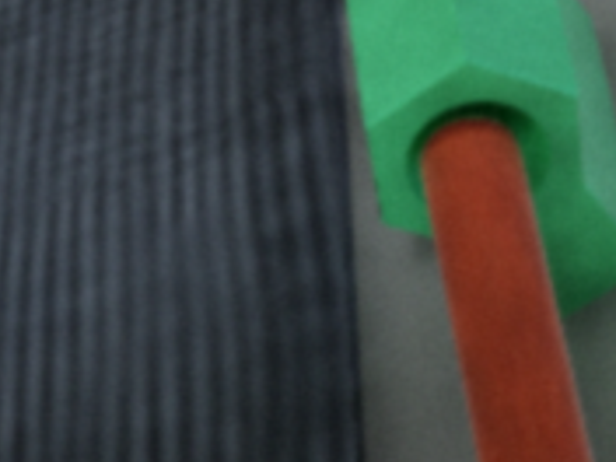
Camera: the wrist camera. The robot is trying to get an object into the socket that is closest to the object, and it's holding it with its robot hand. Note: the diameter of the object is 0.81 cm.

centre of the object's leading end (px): [469, 153]
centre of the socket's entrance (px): [478, 161]
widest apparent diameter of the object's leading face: 102 px
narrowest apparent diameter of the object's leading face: 77 px
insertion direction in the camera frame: [-0.13, -0.80, 0.59]
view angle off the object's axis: 43°
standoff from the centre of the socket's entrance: 1.1 mm
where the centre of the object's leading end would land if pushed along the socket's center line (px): [467, 144]
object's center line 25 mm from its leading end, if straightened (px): [509, 372]
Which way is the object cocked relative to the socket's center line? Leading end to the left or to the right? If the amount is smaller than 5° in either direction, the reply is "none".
none
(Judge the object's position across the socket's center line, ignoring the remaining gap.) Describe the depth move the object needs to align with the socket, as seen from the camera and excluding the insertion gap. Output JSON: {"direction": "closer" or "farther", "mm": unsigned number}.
{"direction": "farther", "mm": 1.9}
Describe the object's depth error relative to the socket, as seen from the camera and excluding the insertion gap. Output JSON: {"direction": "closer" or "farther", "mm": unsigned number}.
{"direction": "closer", "mm": 1.9}
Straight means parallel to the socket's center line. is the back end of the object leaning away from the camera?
yes
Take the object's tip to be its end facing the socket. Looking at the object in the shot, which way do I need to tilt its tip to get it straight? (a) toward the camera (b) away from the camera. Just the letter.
b
